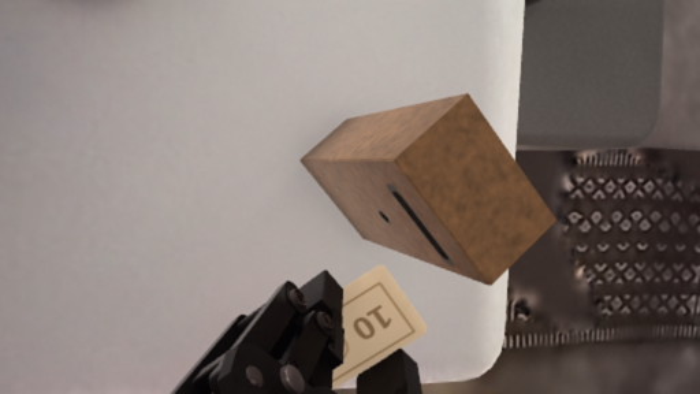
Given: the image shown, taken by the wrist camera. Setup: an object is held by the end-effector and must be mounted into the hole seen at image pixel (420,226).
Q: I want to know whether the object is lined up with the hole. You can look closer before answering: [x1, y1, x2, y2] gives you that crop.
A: [300, 140, 550, 390]
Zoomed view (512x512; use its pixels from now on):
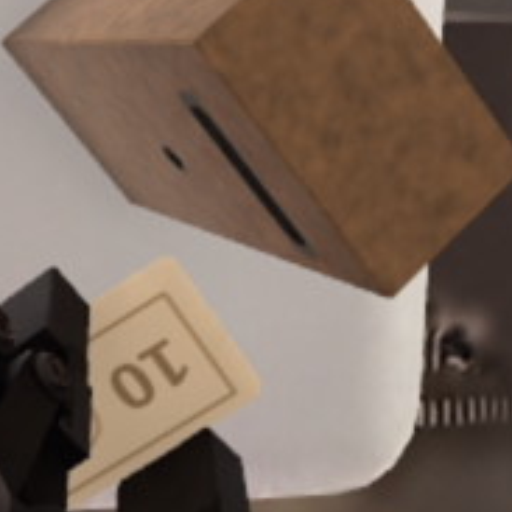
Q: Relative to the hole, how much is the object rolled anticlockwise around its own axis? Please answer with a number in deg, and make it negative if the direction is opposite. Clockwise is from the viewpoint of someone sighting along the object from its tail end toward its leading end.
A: -2
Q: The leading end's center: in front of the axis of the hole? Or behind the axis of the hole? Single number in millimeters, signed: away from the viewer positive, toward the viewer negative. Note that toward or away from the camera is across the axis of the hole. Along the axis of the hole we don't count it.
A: 7.6
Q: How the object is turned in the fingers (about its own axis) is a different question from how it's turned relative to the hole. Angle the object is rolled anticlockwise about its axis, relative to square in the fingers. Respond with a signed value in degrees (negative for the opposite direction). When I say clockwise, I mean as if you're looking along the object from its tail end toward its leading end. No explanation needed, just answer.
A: 2
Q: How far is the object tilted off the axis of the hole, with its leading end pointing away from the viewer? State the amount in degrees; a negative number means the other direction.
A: -17
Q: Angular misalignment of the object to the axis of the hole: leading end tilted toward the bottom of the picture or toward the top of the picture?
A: down
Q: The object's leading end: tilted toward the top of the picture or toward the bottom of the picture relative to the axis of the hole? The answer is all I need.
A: down
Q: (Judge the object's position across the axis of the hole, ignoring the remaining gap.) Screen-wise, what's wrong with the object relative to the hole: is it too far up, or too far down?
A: It's too far down on the screen.
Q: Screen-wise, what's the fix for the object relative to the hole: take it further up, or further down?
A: Take it further up on the screen.
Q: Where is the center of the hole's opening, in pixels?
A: (248, 176)
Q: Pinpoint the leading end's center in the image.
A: (219, 322)
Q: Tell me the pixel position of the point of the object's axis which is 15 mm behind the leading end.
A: (132, 376)
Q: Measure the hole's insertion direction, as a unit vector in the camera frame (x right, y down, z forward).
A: [0.73, -0.65, 0.20]
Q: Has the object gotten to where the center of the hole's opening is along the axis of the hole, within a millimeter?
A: no
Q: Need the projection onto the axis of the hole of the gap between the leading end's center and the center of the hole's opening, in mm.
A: 16.2
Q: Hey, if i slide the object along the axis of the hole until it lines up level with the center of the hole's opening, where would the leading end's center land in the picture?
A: (297, 247)
